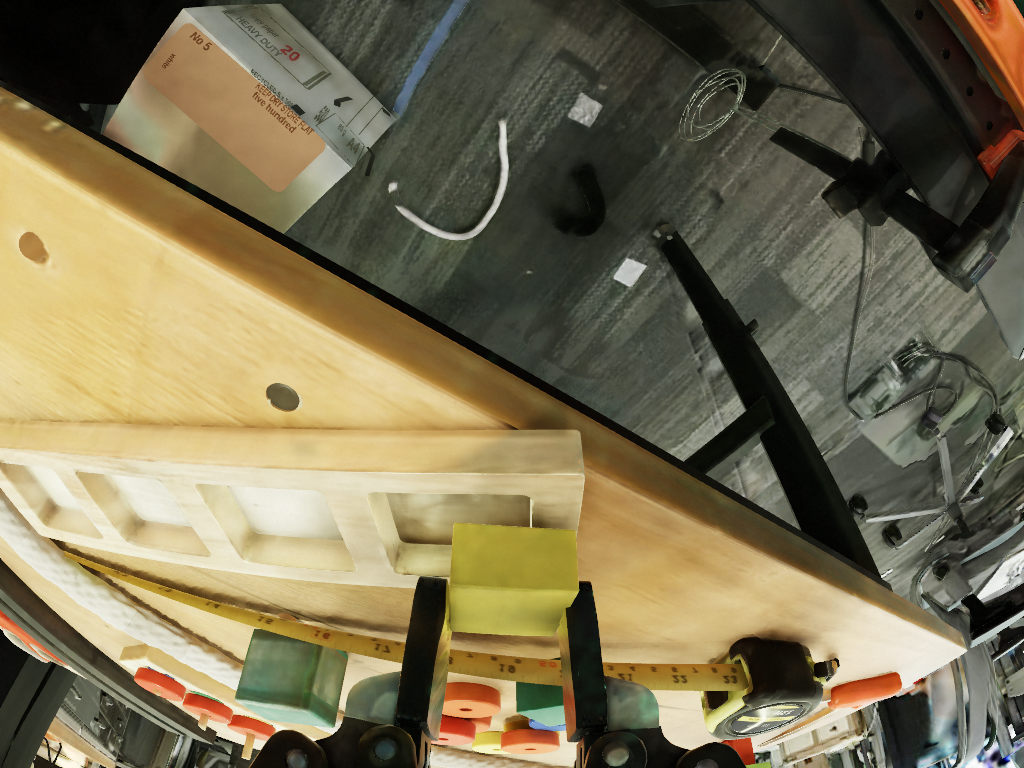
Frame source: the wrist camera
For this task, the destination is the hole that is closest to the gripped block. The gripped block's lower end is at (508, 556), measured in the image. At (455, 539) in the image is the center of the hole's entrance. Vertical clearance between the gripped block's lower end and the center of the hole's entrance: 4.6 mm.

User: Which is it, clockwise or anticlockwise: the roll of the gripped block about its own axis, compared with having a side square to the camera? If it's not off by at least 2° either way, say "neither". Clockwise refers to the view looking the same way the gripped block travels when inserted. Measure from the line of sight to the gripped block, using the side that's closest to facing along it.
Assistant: Clockwise

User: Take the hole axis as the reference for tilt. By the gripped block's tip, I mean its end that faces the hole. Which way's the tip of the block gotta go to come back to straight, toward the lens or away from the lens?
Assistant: Away

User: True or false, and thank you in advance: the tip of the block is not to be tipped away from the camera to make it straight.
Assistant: False

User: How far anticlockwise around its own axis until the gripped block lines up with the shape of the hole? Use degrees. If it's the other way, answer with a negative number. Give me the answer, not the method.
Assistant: 7

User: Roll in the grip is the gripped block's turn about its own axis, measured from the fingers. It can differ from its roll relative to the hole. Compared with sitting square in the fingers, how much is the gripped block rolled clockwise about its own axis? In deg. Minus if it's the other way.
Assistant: 6
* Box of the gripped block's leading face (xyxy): [452, 521, 576, 583]
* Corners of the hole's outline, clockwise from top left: (365, 490), (532, 492), (530, 577), (394, 574)
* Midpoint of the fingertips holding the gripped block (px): (505, 590)
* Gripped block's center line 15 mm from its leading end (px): (507, 611)
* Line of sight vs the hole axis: 56°
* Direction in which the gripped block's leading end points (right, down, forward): [0.01, -0.70, 0.71]
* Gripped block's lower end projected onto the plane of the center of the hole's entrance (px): (508, 541)
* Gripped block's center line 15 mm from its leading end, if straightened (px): (507, 608)
